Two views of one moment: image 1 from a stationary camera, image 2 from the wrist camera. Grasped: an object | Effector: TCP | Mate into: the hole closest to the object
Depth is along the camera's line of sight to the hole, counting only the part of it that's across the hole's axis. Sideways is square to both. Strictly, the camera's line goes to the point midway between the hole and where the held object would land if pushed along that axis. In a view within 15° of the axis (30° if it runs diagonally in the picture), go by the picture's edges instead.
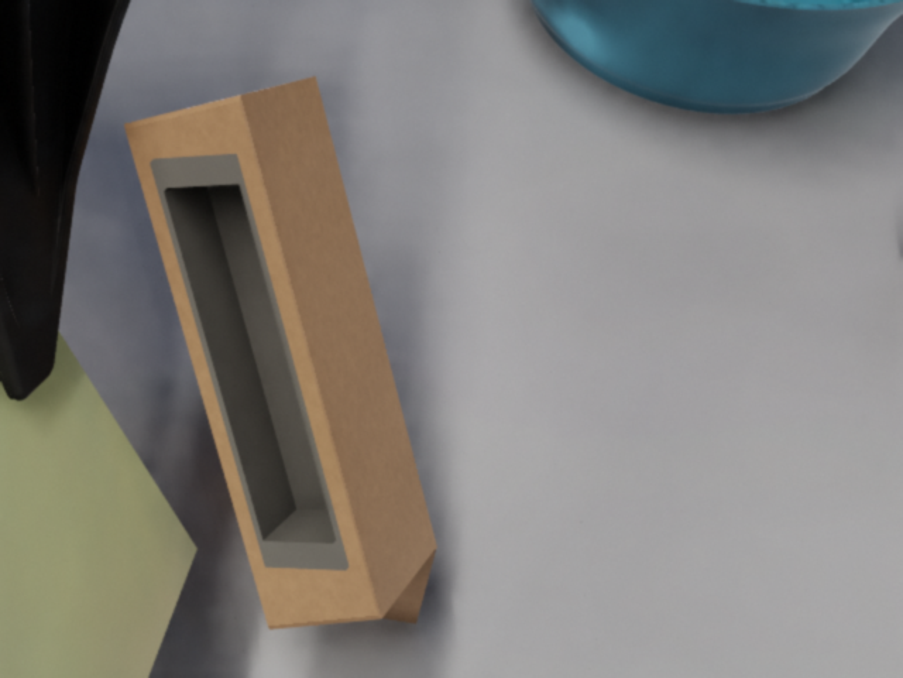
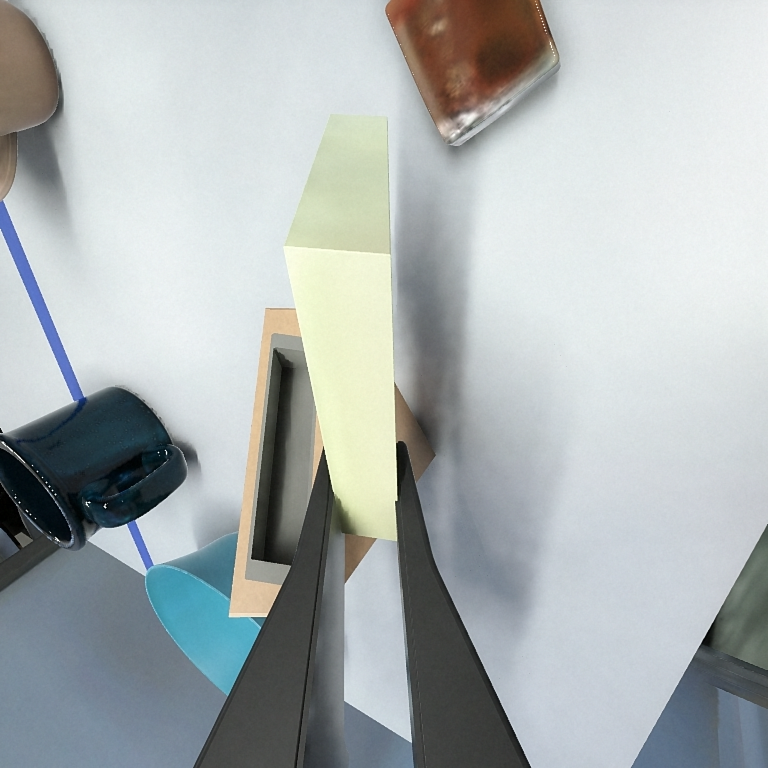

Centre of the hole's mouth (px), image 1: (251, 369)
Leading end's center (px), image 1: (82, 422)
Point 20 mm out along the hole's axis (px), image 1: (205, 400)
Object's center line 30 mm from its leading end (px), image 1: (22, 536)
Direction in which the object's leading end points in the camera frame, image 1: [0.16, -0.63, 0.76]
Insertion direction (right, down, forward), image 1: [0.30, -0.27, 0.92]
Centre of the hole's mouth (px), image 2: (286, 446)
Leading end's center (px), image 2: (372, 429)
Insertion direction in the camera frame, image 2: [-0.02, 0.39, 0.92]
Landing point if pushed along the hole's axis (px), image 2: (372, 444)
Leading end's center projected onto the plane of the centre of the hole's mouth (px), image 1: (128, 395)

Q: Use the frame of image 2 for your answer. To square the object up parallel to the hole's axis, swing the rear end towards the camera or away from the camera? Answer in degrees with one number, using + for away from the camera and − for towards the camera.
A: -23.2

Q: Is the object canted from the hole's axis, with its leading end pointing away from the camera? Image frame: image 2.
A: No

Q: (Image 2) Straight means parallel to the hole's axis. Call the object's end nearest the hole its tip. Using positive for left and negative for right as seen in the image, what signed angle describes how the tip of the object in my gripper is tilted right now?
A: 7.0°

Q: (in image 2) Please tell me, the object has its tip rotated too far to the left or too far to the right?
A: Too far to the left.

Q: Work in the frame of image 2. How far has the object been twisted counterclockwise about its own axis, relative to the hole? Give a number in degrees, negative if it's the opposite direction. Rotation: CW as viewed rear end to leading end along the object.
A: -0.3

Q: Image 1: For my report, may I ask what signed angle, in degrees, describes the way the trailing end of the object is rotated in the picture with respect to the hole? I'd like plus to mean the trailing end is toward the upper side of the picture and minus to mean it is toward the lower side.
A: -23.1°

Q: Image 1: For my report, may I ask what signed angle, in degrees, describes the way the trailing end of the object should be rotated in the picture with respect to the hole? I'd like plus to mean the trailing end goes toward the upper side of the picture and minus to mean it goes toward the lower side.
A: +23.1°
